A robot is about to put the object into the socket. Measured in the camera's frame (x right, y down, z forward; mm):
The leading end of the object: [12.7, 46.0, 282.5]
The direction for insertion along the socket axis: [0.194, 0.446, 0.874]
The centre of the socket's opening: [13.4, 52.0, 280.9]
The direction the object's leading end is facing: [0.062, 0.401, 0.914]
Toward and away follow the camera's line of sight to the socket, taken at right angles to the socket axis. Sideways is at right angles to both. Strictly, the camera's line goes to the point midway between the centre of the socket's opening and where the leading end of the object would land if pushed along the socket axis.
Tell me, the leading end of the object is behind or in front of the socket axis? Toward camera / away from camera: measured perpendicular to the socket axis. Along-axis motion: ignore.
behind

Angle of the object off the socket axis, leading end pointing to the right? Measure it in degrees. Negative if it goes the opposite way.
-5

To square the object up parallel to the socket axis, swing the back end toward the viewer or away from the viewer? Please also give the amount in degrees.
away, 6°
